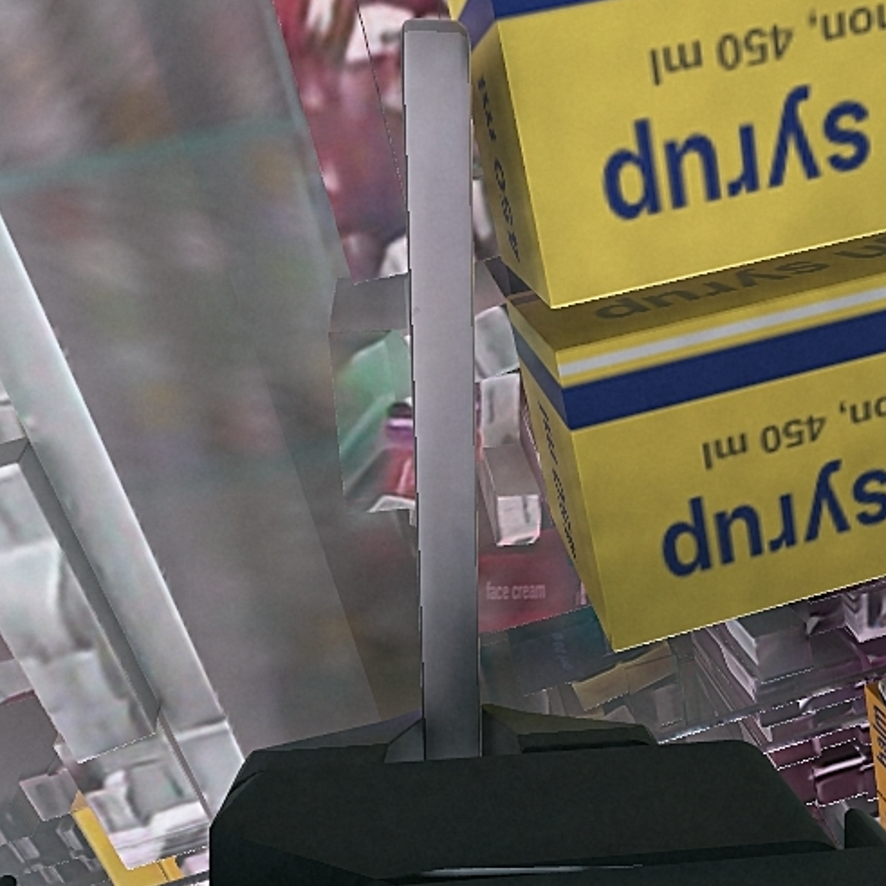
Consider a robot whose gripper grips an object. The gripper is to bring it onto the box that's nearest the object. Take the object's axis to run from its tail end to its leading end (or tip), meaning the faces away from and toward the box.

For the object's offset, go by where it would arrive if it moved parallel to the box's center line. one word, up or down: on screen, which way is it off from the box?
up
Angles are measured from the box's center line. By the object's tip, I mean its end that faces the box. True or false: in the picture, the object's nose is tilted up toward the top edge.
False
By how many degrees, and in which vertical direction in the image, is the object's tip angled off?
12° down
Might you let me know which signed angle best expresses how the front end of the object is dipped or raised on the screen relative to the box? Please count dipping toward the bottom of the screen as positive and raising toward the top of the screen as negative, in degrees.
+12°
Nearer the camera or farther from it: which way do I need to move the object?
Farther from it.
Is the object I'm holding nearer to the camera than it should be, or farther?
It's nearer than it should be.
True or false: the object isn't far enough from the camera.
True
